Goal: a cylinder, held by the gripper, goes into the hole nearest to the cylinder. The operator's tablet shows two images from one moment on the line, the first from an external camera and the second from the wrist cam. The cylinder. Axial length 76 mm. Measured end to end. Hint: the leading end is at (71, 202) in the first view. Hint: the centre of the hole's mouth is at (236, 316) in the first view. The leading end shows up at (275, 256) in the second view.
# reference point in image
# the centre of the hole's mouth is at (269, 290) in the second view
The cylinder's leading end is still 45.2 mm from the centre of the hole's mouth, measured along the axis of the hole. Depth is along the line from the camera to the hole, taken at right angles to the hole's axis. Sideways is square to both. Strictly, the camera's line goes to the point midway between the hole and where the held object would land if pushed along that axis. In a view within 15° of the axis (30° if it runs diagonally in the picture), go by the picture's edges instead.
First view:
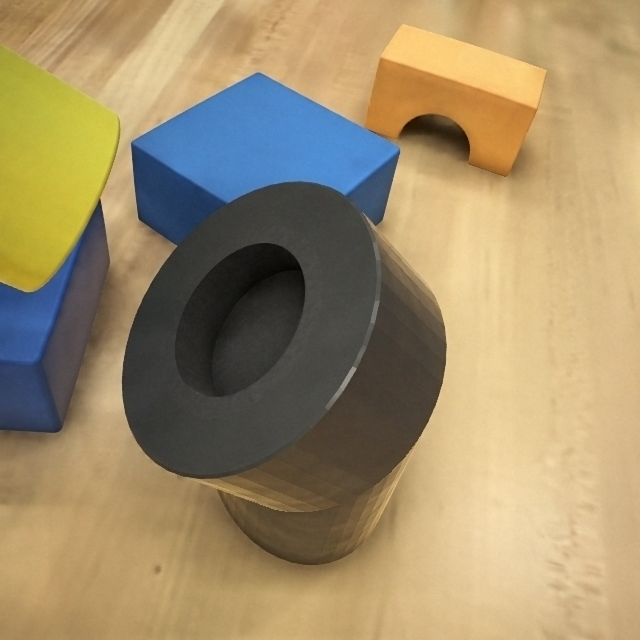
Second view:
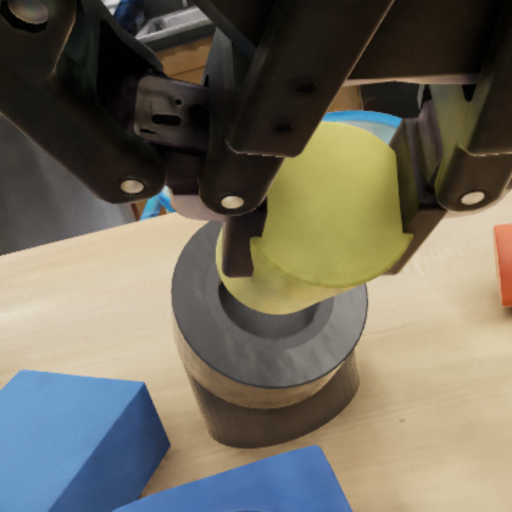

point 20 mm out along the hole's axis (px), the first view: (178, 277)
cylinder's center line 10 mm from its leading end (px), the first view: (21, 177)
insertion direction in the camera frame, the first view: [0.54, 0.42, 0.73]
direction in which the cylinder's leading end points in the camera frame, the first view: [0.73, 0.37, 0.57]
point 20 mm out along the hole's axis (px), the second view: (276, 270)
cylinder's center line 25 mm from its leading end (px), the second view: (288, 242)
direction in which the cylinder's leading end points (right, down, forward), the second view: [-0.03, 0.18, 0.98]
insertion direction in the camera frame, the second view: [-0.01, 0.42, 0.91]
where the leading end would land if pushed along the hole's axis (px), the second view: (259, 305)
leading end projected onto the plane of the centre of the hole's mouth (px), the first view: (221, 303)
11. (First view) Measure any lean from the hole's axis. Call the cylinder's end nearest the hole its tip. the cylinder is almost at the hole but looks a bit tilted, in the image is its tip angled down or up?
its tip is angled up.
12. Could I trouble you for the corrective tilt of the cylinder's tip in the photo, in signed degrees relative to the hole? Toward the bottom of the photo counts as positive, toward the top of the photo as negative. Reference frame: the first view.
+8°
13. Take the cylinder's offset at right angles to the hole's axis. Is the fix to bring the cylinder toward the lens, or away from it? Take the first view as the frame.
Toward the lens, 7.4 mm.
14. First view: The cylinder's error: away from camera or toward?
Away from the camera.
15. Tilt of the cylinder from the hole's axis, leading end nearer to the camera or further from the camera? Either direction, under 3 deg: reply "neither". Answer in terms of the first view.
nearer
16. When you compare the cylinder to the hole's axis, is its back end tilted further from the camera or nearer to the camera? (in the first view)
further
